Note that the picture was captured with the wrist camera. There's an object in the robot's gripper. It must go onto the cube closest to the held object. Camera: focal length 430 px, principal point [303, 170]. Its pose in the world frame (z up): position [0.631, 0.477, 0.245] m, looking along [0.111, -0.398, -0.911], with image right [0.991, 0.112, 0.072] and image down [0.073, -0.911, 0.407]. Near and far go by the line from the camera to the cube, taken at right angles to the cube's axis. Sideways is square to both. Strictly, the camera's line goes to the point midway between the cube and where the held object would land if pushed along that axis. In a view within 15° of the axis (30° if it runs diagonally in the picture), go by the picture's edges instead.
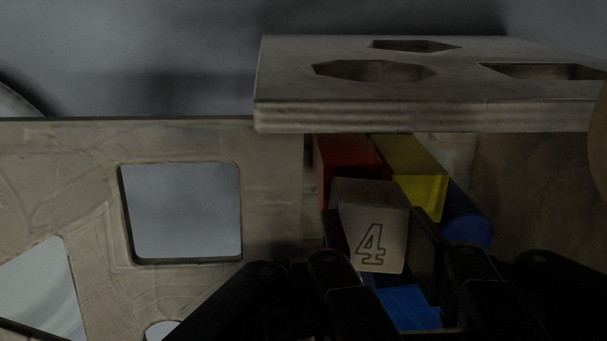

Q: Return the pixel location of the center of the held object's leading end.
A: [360, 208]
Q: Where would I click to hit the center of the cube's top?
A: [353, 192]
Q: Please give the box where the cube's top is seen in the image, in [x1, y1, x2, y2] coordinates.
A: [323, 163, 384, 219]
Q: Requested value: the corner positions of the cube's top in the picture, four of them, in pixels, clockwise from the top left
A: [323, 165], [384, 163], [380, 216], [323, 219]
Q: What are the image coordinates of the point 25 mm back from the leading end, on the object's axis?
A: [371, 236]
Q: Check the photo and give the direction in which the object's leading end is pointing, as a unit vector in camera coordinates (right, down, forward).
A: [-0.04, -0.36, 0.93]
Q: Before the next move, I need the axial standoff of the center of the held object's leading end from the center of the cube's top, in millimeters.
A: 17 mm
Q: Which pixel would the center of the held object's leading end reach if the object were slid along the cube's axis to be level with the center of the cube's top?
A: [353, 191]
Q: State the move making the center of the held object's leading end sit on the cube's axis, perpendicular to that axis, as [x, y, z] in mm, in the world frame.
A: [-0.2, -0.1, 0.0]
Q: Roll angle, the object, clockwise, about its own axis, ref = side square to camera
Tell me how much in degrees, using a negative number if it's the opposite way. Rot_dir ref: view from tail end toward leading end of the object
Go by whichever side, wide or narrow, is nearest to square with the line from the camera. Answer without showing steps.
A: 27
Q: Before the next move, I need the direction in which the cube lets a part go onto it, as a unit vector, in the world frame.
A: [0.00, 0.00, -1.00]
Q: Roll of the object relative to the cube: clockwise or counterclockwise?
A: Clockwise
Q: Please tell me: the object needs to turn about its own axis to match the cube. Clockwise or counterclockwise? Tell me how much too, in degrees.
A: Counterclockwise, 7°
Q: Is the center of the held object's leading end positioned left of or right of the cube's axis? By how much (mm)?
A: 0 mm
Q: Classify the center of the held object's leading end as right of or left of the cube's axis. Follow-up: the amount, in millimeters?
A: 0 mm
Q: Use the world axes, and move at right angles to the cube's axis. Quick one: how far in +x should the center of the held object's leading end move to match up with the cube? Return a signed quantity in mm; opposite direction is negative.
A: 0
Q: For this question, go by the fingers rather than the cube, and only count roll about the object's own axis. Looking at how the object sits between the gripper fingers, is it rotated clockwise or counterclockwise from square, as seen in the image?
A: Clockwise
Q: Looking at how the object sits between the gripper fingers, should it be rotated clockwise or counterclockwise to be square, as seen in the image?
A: Counterclockwise
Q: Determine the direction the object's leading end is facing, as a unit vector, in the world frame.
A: [0.03, -0.05, -1.00]
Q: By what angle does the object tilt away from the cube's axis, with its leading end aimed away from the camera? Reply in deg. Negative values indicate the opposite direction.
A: 4
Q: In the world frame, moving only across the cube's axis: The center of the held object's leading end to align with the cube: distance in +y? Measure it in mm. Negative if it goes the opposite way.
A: 0
